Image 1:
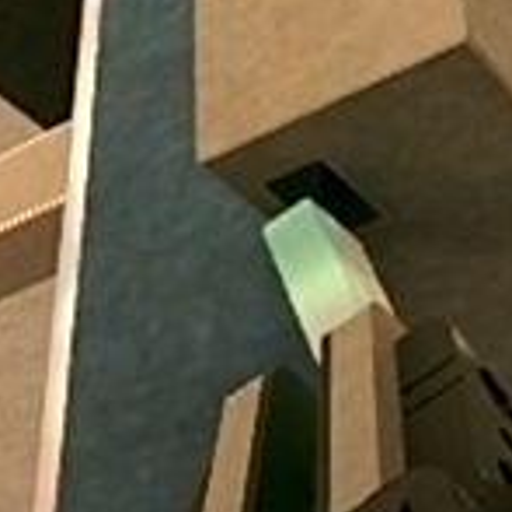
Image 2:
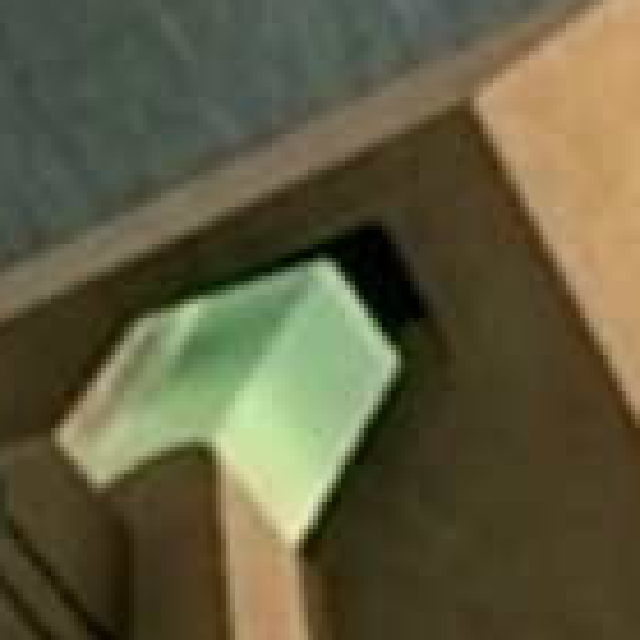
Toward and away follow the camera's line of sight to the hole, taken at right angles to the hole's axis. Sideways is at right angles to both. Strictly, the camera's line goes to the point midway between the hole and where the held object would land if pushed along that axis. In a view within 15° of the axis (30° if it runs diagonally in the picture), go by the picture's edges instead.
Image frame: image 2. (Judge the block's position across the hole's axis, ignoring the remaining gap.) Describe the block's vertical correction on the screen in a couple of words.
Move it down

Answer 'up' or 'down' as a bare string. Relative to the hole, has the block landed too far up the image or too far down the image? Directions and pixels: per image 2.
up

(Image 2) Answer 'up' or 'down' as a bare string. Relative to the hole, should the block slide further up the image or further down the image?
down

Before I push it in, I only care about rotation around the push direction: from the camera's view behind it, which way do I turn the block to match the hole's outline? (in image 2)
Counterclockwise

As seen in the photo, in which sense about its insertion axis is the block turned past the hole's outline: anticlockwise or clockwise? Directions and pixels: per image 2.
clockwise

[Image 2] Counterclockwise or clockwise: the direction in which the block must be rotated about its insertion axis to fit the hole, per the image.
counterclockwise

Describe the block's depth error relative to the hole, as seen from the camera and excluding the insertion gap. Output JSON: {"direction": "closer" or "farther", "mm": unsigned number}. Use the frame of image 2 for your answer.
{"direction": "closer", "mm": 1.6}

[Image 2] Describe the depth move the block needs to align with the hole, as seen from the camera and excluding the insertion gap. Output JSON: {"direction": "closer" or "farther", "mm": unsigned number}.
{"direction": "farther", "mm": 1.6}

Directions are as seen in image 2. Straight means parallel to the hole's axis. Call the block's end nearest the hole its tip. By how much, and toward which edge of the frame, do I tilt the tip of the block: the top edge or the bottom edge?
13° toward the bottom edge

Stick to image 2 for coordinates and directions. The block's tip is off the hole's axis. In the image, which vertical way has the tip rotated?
Up
